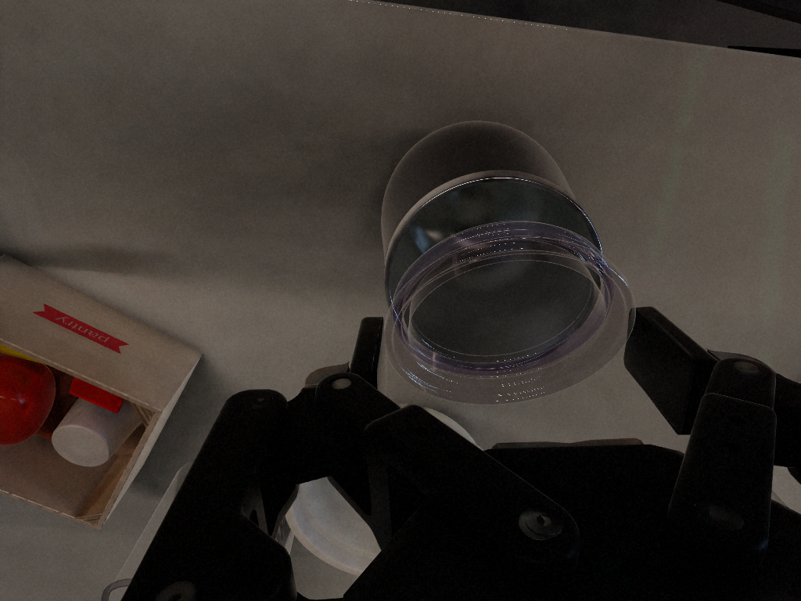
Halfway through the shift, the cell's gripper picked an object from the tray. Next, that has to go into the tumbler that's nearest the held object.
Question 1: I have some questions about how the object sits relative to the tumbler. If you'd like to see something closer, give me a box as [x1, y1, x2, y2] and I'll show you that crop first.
[290, 0, 740, 450]
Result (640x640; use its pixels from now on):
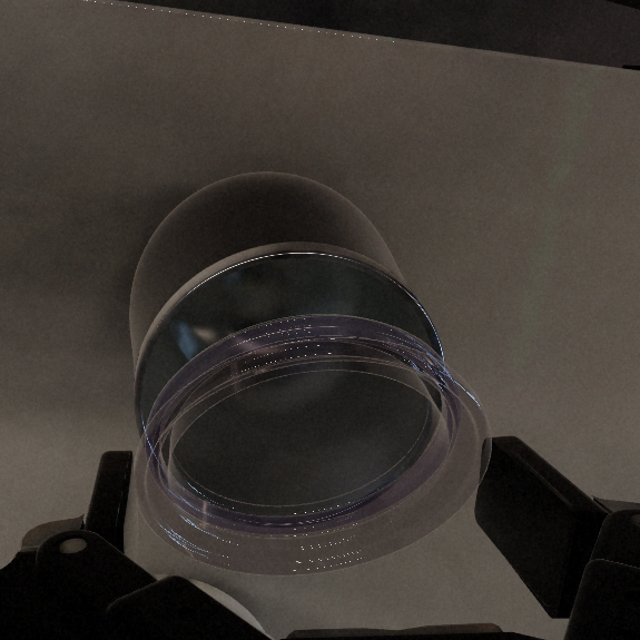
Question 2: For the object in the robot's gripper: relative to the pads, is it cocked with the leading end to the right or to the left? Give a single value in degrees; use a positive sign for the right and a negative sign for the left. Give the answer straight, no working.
0
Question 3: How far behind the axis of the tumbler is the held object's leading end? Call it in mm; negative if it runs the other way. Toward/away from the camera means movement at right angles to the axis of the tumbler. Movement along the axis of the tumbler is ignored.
0.3
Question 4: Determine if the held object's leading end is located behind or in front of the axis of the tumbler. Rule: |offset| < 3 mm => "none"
none
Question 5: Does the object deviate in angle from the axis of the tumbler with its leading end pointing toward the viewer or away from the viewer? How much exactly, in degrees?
toward, 18°
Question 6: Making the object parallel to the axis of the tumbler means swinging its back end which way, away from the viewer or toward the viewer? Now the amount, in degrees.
toward, 18°
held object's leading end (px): (296,428)
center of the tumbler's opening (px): (287,404)
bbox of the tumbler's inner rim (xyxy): [140, 258, 438, 523]
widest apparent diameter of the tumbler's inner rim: 298 px
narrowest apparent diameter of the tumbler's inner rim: 257 px
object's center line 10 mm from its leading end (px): (303,460)
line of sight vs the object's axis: 49°
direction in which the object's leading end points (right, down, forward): [-0.02, -0.73, 0.68]
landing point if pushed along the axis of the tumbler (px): (289,404)
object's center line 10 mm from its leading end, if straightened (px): (302,449)
